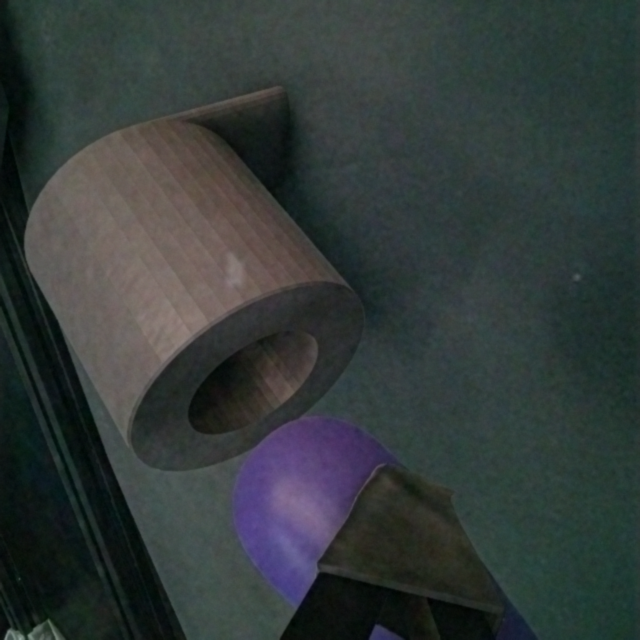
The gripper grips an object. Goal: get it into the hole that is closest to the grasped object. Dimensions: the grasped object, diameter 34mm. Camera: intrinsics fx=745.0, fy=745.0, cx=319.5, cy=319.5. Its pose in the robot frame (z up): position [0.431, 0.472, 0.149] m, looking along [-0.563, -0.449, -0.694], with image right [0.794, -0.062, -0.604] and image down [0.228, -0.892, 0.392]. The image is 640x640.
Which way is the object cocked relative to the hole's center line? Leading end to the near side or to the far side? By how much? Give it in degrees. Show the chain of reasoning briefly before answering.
If it were straight, the object would be seen about 67° from end-on
It's seen about 72° from end-on
Its back end leans 72 - 67 = 5° to the far side, so its leading end points to the near side
=> near side, 5°
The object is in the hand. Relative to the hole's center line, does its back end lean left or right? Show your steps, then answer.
Leading end at [263, 446]
20 mm back along its center line: [331, 515]
If it were straight, that would be at [316, 525]
The difference has a component of 17.6 px right
At about 5.21 px/mm, that's 17.6 / 5.21 = 3.4 mm
Its back end leans asin(3.4 / 20) = 10° that way, so its leading end points left
=> right
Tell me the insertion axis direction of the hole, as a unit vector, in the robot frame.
[-0.86, 0.43, -0.27]
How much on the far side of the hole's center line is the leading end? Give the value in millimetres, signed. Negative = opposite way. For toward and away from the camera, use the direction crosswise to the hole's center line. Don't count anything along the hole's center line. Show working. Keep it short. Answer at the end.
Leading end at [263, 446], hole at [255, 384]
Gap along the axis ≈ 22.0 mm
Pushed straight in, it lands at [212, 369]
Its miss has a component of 37.0 px to the near side
Scale that way ≈ 2.1 px/mm
Offset = 37.0 / 2.1 = 17.6 mm
=> -17.6
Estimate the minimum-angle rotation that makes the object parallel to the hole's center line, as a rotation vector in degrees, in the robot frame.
[-5, -10, -1]
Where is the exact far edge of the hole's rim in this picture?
[272, 411]
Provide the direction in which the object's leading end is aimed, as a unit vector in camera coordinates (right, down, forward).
[-0.69, -0.62, 0.37]
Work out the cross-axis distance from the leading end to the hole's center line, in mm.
18.7 mm
